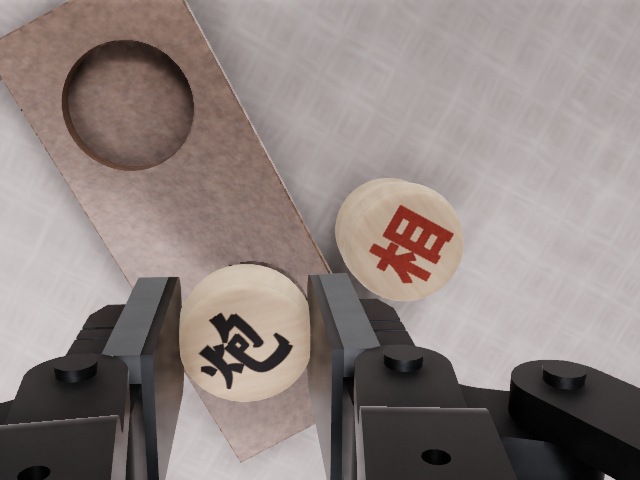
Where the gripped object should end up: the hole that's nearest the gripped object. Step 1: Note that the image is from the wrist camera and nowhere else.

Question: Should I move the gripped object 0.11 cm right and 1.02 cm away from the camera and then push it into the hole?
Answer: Not yet. Swing the gripped object's tail end 8.0° toward the camera, pivoting on its leading end. Then make that move, and guide it straight in.
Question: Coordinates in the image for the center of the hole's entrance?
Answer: (251, 318)
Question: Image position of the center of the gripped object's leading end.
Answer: (246, 318)
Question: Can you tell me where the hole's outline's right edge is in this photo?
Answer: (310, 314)
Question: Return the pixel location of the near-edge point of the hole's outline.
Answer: (248, 261)
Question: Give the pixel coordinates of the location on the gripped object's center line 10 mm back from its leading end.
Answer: (246, 345)
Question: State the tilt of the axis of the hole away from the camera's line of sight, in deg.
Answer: 20.0°
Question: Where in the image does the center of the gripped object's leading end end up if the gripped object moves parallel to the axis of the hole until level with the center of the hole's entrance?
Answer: (244, 275)
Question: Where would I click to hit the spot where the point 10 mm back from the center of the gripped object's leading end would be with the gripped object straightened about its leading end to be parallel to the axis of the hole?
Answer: (246, 338)
